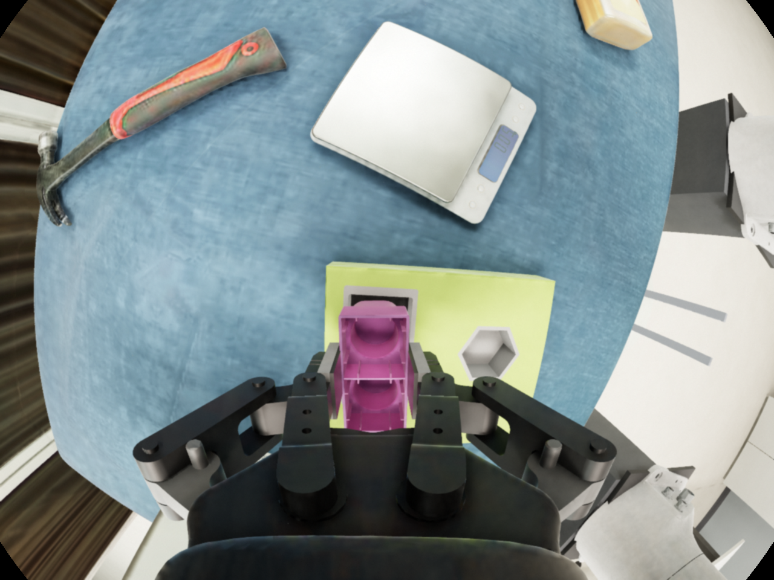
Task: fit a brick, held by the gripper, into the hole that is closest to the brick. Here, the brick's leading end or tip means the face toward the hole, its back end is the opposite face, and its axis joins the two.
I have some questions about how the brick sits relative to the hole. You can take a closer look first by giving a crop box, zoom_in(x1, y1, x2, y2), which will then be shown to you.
zoom_in(290, 220, 500, 430)
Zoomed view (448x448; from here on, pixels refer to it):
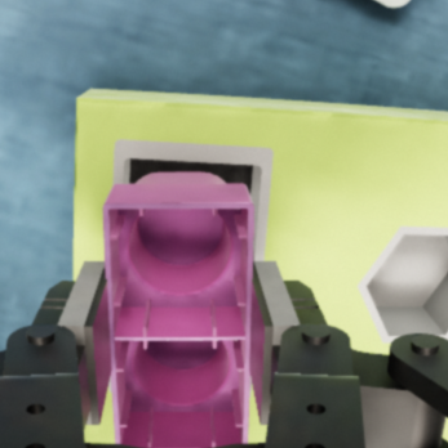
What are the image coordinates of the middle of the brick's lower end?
(181, 278)
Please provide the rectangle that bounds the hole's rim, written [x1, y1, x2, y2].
[118, 158, 262, 386]
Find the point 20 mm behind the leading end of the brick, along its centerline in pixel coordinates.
(180, 307)
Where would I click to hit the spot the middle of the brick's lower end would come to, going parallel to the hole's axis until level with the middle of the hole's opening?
(181, 269)
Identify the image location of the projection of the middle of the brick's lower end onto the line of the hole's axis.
(186, 289)
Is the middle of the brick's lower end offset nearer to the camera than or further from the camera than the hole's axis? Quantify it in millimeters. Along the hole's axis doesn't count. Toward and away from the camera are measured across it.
3.2 mm nearer
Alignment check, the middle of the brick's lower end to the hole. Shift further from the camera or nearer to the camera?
further
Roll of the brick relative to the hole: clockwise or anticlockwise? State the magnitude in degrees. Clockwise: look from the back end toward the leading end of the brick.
4° anticlockwise
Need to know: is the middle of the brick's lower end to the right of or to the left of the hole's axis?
left
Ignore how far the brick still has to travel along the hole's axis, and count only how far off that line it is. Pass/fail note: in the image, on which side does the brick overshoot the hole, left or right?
Left
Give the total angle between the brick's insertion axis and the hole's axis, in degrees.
0
